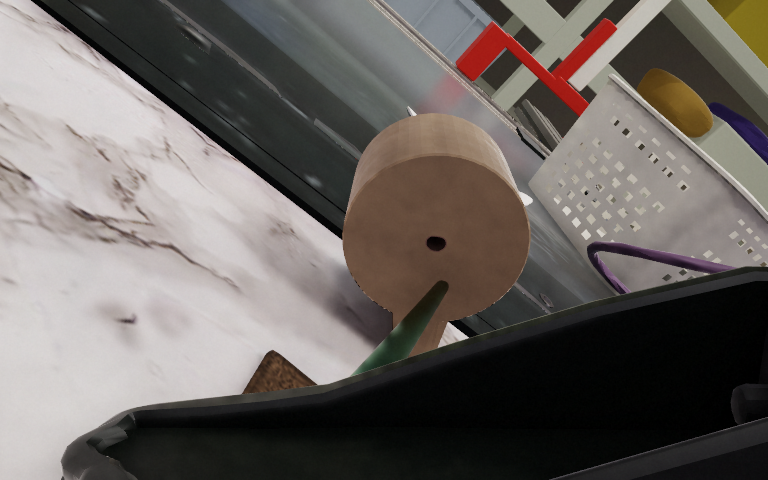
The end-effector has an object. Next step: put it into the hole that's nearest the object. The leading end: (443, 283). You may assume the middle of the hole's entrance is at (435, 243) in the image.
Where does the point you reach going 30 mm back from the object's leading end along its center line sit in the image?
(407, 337)
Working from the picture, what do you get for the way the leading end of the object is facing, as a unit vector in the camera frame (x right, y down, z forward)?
[0.31, -0.27, 0.91]
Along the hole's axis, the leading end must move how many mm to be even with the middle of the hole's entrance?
15.3 mm
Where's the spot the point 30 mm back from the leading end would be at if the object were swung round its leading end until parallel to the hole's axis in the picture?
(451, 364)
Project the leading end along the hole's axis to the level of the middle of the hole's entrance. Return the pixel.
(440, 253)
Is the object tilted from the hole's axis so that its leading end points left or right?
right
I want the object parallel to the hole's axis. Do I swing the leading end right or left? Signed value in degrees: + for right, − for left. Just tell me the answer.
-15
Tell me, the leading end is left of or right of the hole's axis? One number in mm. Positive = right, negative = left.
1.0
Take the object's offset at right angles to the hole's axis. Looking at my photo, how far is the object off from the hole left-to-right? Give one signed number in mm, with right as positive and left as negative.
+1.0 mm
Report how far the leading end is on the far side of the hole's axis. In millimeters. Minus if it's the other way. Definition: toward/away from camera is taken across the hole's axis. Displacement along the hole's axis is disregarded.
2.7
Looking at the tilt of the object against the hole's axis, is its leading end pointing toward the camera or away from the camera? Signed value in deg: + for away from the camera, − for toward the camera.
11
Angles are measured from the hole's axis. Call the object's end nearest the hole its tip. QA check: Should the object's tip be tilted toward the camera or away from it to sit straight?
The tip should be tilted 11° toward the camera.
